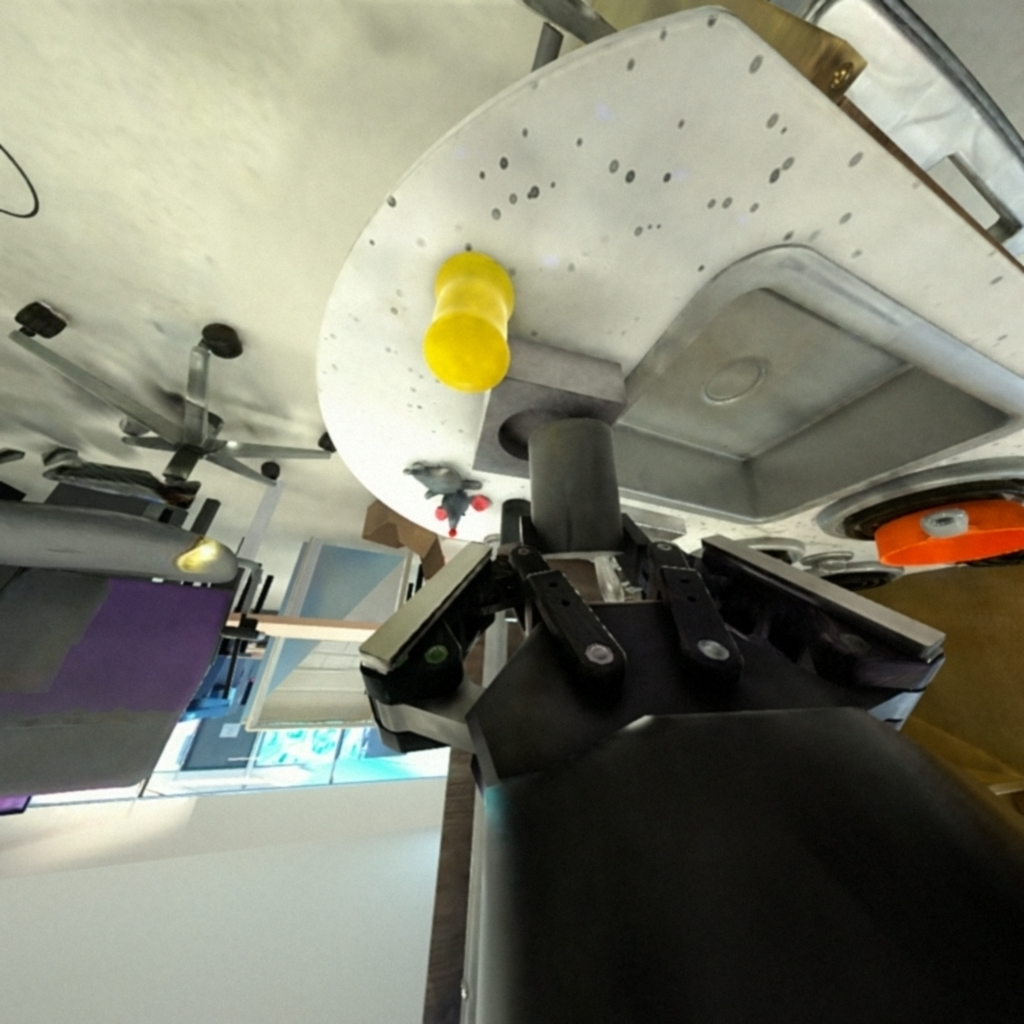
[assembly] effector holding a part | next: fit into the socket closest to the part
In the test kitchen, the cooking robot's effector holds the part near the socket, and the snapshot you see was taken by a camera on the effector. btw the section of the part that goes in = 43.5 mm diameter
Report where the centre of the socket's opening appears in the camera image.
[538, 438]

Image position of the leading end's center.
[569, 438]

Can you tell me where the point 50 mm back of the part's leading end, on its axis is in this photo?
[576, 531]

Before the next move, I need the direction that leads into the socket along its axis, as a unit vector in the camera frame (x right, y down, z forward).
[0.04, -0.89, 0.45]

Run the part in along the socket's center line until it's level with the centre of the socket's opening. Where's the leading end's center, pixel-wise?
[568, 426]

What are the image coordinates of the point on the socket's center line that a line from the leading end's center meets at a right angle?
[538, 448]

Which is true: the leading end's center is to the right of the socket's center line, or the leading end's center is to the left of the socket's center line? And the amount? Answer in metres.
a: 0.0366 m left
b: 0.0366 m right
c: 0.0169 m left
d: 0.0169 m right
d

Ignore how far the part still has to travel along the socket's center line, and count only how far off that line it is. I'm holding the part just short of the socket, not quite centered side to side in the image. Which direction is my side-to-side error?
Rightward.

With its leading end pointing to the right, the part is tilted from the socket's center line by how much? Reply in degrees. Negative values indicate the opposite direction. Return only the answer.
-2

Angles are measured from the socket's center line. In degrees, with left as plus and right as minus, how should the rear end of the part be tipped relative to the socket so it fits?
+2°

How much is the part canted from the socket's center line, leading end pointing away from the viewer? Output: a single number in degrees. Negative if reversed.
-15

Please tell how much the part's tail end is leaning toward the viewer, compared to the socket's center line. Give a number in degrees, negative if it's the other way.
-15

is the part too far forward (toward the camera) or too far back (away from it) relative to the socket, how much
too far forward, 7.7 mm
